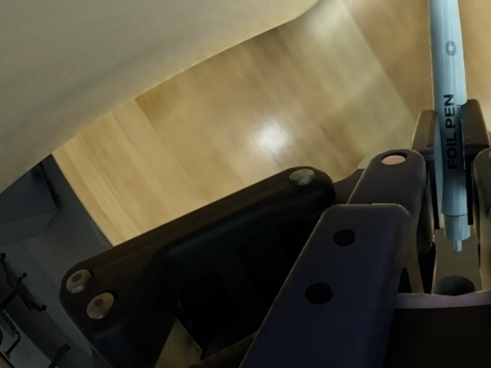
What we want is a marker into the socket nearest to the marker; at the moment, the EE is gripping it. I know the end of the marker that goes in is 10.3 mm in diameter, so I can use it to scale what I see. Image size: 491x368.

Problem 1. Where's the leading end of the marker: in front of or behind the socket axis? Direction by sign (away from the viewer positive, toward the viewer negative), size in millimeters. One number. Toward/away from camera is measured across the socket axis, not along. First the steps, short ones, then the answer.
Leading end at (458, 251), socket at (455, 289)
Gap along the axis ≈ 16.1 mm
Pushed straight in, it lands at (455, 285)
Its miss has a component of 3.8 px away from the viewer
Scale that way ≈ 1.91 px/mm
Offset = 3.8 / 1.91 = 2.0 mm
=> 2.0
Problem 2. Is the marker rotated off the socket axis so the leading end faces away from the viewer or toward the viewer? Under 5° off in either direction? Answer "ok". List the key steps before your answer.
If it were straight, the marker would be seen about 51° from end-on
It's seen about 66° from end-on
Its tail end leans 66 - 51 = 15° away from the viewer, so its leading end points toward the viewer
=> toward
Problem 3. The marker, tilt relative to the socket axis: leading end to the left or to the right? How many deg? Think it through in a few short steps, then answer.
Leading end at (458, 251)
50 mm back along its center line: (449, 101)
If it were straight, that would be at (466, 106)
The difference has a component of 17.9 px to the left
At about 3.42 px/mm, that's 17.9 / 3.42 = 5.2 mm
Its tail end leans asin(5.2 / 50) = 6° that way, so its leading end points to the right
=> 6° right
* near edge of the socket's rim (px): (453, 303)
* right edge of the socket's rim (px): (475, 290)
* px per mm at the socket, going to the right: 2.8
